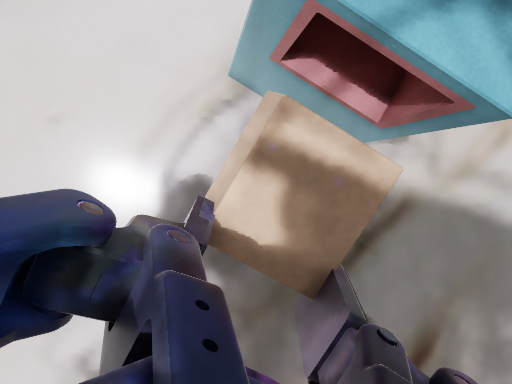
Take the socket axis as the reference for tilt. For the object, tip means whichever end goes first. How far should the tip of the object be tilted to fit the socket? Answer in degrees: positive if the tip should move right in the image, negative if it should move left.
-2°
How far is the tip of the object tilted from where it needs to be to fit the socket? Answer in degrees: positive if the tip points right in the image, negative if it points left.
+2°
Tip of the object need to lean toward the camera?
No
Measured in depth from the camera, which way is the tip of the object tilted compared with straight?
Toward the camera
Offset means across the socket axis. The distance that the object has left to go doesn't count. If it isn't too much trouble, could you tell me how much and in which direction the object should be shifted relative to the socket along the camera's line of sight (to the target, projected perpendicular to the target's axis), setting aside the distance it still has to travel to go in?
11 mm toward the camera
